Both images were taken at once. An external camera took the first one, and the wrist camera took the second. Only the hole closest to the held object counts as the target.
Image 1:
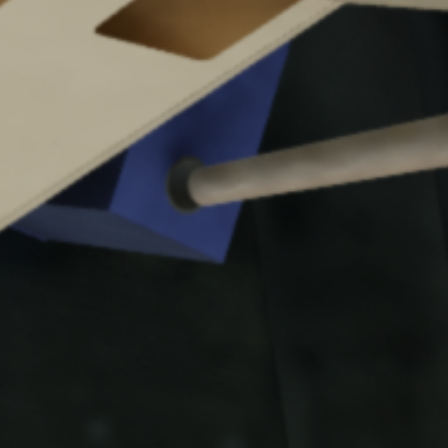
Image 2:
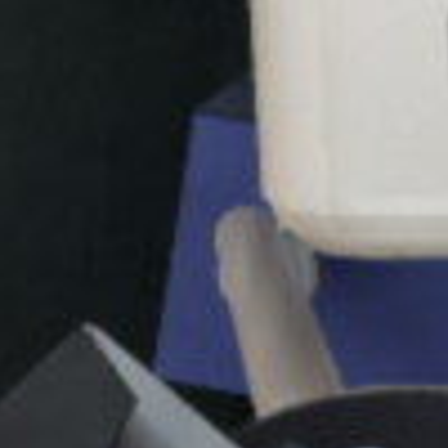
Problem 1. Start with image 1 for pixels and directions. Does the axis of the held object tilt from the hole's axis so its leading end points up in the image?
No
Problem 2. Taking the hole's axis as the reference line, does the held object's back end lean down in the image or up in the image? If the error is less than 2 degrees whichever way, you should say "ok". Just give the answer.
Up
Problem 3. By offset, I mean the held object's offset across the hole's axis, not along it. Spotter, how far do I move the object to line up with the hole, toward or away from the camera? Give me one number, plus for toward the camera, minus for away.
-2.9 mm
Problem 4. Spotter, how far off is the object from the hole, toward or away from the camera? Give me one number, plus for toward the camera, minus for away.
+2.9 mm
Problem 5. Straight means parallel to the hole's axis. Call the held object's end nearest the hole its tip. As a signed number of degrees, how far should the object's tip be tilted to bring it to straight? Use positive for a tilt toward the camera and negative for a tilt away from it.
-6°
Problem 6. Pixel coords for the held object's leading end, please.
(196,188)
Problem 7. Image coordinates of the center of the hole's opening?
(188,184)
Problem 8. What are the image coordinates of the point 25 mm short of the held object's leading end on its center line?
(411,147)
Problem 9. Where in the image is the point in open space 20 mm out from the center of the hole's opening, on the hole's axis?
(332,196)
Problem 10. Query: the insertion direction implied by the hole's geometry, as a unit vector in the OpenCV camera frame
[-0.54, -0.02, 0.84]
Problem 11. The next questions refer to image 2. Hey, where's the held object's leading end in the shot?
(245,234)
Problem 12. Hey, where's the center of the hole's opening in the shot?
(267,271)
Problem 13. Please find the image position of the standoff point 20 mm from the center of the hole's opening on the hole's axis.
(217,329)
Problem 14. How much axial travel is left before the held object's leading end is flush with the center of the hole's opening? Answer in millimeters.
4.7 mm
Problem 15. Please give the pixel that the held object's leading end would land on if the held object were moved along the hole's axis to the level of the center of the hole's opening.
(257,222)
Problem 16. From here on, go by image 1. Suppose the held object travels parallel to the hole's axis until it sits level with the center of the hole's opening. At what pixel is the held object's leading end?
(165,185)
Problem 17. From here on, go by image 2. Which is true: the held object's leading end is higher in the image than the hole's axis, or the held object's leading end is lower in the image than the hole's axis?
Higher
